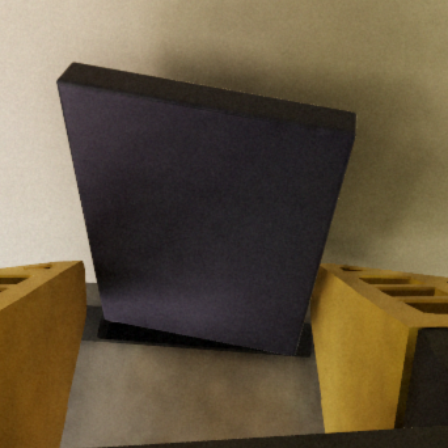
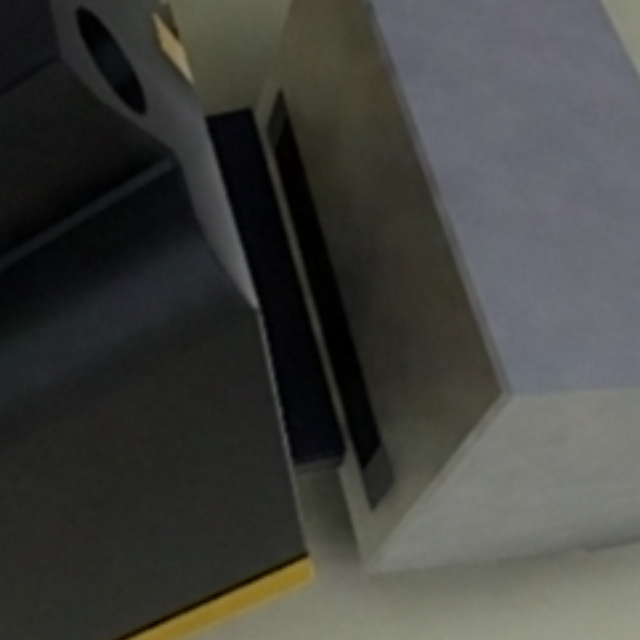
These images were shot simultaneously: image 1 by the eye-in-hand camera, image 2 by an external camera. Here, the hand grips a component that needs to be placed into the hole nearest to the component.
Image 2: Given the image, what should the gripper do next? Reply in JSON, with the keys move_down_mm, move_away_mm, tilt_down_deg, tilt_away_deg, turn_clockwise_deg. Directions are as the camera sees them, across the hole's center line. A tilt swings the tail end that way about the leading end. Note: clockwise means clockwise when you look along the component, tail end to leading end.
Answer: {"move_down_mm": 0.6, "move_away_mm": -0.9, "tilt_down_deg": -10, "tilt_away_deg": -12, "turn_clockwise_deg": -7}
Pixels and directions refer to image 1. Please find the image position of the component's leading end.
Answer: (201, 327)
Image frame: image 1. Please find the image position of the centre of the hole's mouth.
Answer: (197, 331)
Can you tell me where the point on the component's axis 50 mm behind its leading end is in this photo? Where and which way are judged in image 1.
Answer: (206, 187)
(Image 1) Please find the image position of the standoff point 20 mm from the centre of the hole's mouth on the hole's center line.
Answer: (197, 309)
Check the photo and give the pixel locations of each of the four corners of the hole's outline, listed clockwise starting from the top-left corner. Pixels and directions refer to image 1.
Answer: (102, 309), (293, 324), (292, 353), (96, 338)
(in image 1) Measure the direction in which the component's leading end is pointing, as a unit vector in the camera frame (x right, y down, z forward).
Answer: [-0.12, 0.75, 0.66]
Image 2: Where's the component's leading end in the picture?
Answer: (297, 277)
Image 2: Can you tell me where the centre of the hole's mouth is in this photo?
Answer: (322, 282)
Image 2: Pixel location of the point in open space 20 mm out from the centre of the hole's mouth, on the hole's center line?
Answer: (161, 287)
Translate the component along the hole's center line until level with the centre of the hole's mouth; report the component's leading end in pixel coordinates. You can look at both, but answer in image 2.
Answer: (319, 277)
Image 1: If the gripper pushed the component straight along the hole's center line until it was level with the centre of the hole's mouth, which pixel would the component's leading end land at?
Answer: (201, 330)
